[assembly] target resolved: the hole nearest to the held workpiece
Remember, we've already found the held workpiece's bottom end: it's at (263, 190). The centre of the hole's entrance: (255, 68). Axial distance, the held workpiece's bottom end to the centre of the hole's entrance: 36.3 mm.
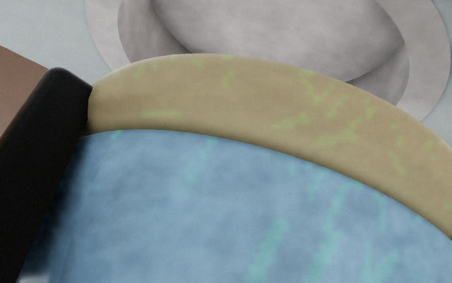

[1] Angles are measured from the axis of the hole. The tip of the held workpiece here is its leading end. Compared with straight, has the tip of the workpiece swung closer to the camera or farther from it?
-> farther
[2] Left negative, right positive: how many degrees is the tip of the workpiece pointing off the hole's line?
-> 3°
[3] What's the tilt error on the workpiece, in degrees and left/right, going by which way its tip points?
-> 3° right
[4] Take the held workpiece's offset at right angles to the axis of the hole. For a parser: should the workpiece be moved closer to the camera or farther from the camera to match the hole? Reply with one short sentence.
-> It should be moved farther from the camera.
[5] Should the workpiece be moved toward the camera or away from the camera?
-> away from the camera
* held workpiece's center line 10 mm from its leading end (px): (247, 247)
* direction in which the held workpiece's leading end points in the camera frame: [0.29, -0.80, 0.53]
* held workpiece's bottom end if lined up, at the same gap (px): (215, 214)
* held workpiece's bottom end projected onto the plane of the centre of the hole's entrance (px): (302, 23)
